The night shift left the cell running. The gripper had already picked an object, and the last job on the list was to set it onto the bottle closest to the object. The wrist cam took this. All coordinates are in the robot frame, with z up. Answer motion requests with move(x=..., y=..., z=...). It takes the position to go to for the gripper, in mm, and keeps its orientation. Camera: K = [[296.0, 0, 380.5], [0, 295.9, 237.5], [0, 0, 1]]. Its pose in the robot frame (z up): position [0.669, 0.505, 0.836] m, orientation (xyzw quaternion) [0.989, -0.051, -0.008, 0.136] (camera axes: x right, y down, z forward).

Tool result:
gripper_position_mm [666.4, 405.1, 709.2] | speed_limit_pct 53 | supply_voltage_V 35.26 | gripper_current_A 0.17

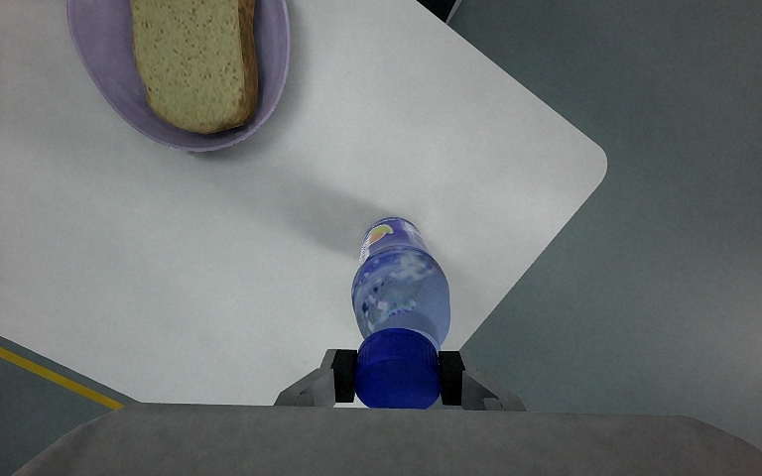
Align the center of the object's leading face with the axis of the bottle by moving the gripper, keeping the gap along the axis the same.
move(x=672.5, y=401.7, z=709.2)
